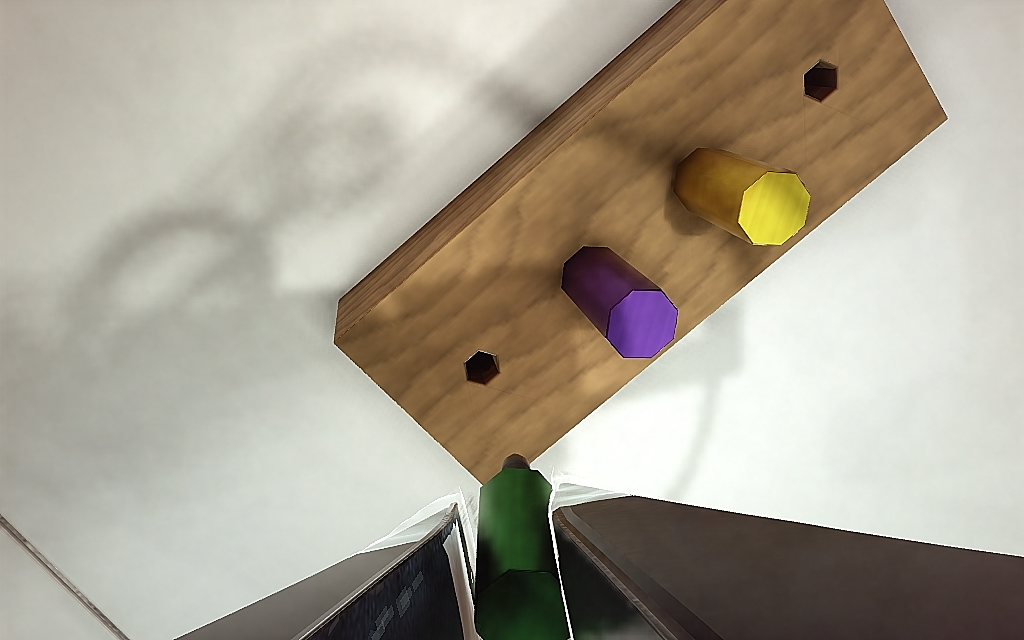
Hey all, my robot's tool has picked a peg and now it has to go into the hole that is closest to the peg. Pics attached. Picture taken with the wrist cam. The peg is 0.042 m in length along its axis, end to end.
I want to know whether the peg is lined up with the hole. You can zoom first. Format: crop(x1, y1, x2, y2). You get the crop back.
crop(390, 290, 740, 640)
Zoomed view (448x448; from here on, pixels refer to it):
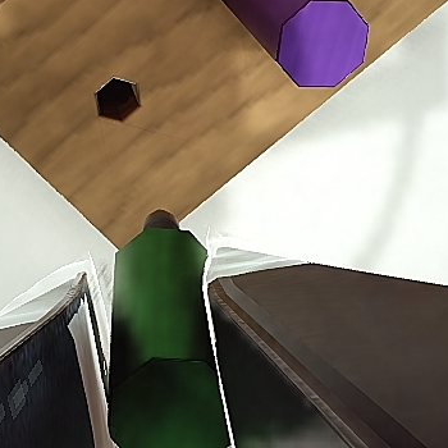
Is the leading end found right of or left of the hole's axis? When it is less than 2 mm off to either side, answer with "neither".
neither
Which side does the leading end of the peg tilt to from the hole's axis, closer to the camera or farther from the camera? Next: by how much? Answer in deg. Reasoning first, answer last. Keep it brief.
Leading end at (159, 214)
30 mm back along its center line: (168, 341)
If it were straight, that would be at (213, 367)
The difference has a component of 36.5 px closer to the camera
At about 8.41 px/mm, that's 36.5 / 8.41 = 4.3 mm
Its tail end leans asin(4.3 / 30) = 8° that way, so its leading end points farther from the camera
So: farther, 8°
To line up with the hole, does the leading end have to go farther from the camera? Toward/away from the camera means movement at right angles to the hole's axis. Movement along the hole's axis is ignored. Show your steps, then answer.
Leading end at (159, 214), hole at (118, 100)
Gap along the axis ≈ 21.6 mm
Pushed straight in, it lands at (134, 141)
Its miss has a component of 44.1 px farther from the camera
Scale that way ≈ 6.26 px/mm
Offset = 44.1 / 6.26 = 7.0 mm
So: no
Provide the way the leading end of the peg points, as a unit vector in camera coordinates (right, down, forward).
[-0.02, -0.23, 0.97]
